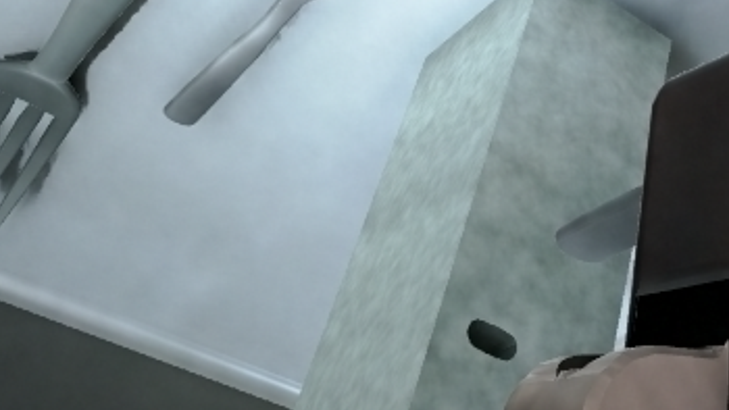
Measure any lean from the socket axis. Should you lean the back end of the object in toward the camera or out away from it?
away
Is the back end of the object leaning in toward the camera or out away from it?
toward
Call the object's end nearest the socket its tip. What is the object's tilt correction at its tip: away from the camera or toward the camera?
The tip needs 10° toward the camera.
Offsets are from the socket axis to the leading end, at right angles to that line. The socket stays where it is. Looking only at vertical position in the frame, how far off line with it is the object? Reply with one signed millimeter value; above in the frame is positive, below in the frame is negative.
+5.6 mm
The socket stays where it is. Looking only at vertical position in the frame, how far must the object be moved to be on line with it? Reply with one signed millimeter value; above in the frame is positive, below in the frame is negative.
-5.6 mm
